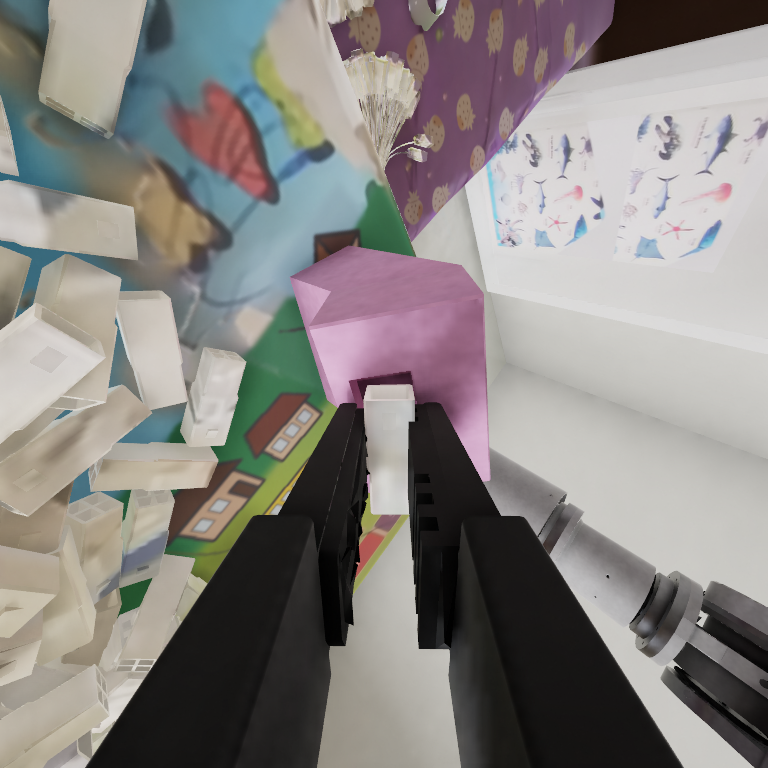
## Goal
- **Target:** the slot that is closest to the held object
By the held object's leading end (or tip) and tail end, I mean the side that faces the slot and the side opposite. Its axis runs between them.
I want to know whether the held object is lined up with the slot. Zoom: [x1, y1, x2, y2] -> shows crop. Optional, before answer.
[240, 300, 470, 530]
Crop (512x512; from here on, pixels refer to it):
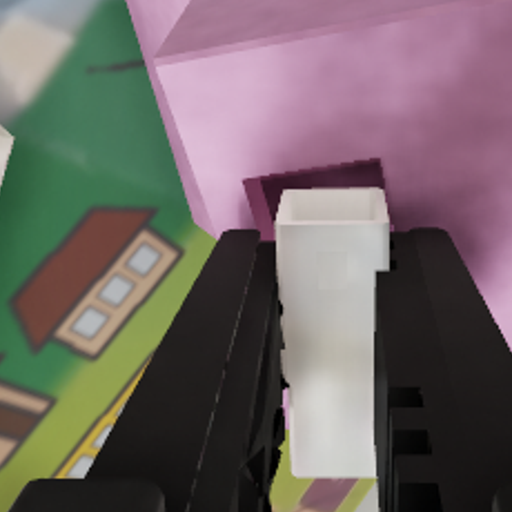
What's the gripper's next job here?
Swing the held object's tail end 15 deg to the far side, pivoting on its leading end. Twist it 10 deg counterclockwise, as seen from its tail end. Then push it straight in.
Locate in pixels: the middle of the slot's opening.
x=339, y=286
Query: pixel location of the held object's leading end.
x=335, y=309
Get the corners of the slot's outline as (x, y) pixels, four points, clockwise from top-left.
x=241, y=179, x=380, y=157, x=421, y=375, x=307, y=387
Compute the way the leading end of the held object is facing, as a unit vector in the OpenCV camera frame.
[0.03, -0.31, 0.95]
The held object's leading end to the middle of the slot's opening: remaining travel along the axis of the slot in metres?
0.003 m
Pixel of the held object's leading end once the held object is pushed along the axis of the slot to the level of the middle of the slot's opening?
x=336, y=286
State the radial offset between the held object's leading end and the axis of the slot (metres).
0.000
